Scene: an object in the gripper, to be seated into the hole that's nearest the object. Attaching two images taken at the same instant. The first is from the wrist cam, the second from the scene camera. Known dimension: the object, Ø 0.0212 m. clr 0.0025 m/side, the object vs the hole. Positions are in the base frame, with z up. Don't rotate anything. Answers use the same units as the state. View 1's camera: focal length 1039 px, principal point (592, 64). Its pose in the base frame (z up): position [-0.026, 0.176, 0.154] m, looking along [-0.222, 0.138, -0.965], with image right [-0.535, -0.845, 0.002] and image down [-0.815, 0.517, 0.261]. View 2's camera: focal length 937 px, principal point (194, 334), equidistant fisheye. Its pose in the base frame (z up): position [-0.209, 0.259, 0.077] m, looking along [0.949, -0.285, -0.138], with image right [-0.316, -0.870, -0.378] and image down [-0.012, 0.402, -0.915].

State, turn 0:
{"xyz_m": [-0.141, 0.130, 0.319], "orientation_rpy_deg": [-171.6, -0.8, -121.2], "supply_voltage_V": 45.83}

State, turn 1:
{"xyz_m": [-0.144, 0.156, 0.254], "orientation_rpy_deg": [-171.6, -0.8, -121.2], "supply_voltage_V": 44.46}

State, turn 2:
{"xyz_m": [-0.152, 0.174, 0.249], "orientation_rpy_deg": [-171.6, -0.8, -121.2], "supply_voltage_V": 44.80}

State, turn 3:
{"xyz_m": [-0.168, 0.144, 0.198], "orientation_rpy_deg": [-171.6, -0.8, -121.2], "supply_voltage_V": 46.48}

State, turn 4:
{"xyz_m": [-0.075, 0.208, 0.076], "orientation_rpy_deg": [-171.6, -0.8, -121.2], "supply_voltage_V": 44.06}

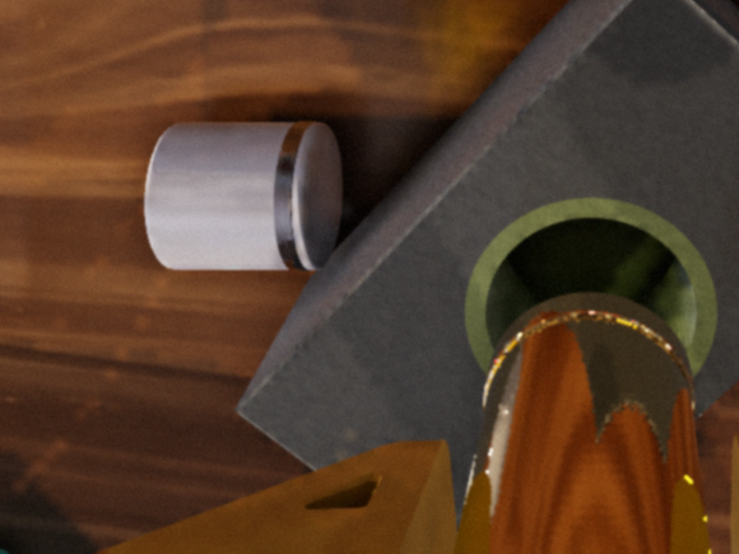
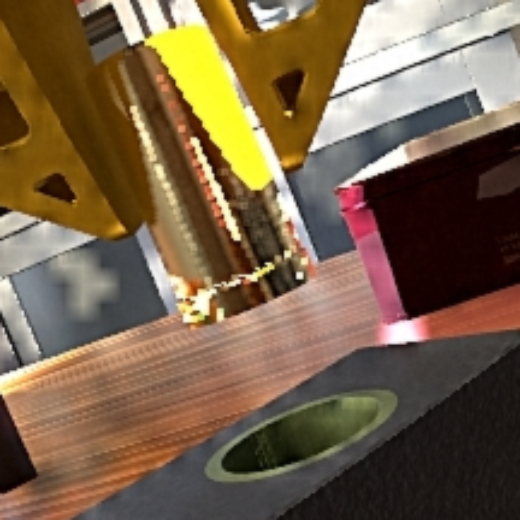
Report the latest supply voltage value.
44.06 V

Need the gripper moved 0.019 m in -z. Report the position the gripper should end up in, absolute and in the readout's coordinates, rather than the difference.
[-0.075, 0.208, 0.057]

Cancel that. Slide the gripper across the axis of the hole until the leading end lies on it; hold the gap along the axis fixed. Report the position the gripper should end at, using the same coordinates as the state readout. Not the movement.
[-0.078, 0.210, 0.076]
